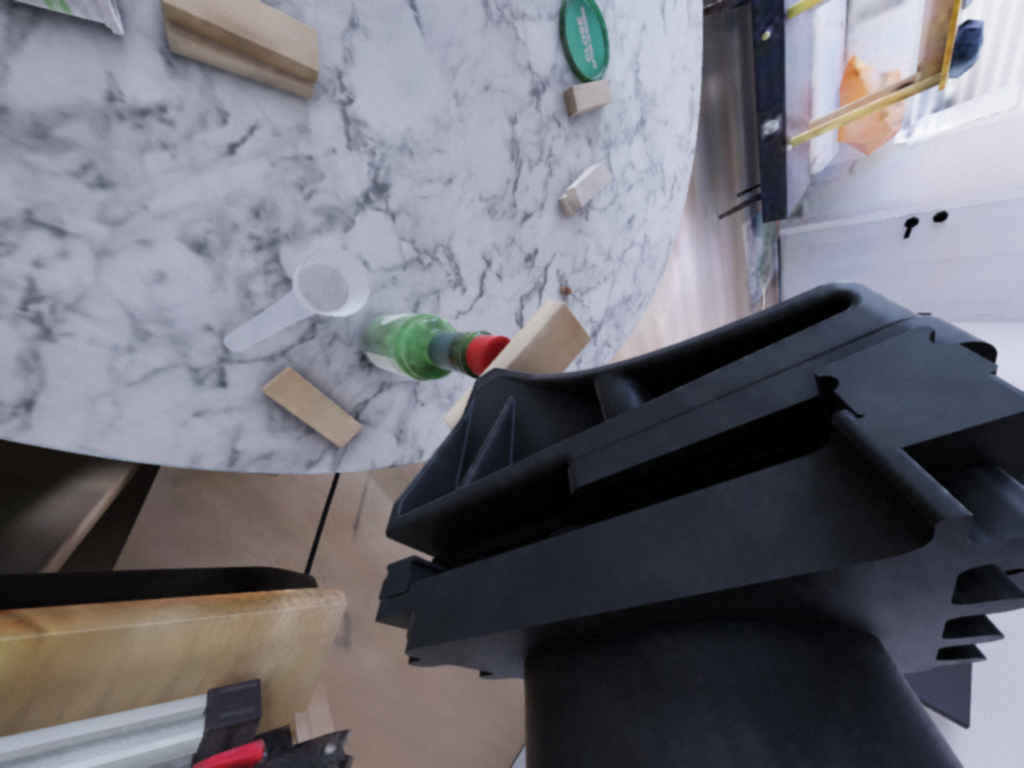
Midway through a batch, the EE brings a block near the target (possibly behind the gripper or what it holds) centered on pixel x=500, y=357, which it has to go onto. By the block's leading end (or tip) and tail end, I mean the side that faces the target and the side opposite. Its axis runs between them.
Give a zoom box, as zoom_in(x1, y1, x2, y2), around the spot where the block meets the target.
zoom_in(390, 270, 620, 500)
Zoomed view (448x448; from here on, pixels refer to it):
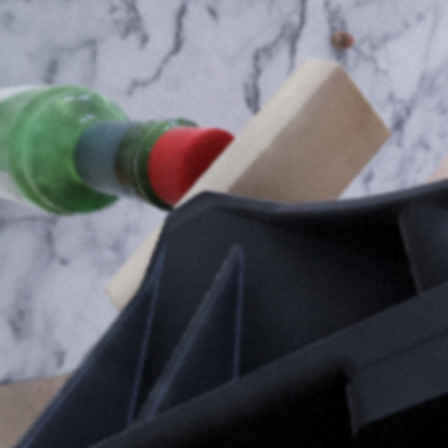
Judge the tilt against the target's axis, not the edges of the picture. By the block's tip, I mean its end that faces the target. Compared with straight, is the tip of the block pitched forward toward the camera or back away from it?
The tip is pitched back away from the camera.
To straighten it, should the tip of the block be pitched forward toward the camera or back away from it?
The tip should be pitched forward toward the camera.
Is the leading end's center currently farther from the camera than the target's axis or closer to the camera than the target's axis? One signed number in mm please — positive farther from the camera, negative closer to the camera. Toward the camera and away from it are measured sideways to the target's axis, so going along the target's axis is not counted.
-1
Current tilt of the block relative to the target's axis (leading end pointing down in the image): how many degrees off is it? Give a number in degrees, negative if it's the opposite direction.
-10
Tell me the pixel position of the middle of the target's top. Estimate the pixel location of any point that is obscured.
(215, 171)
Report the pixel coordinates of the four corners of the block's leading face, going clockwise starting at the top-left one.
(305, 56), (358, 125), (172, 340), (101, 288)
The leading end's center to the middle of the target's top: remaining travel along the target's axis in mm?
12 mm
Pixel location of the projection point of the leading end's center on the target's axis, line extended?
(244, 175)
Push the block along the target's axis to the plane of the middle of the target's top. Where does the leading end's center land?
(209, 196)
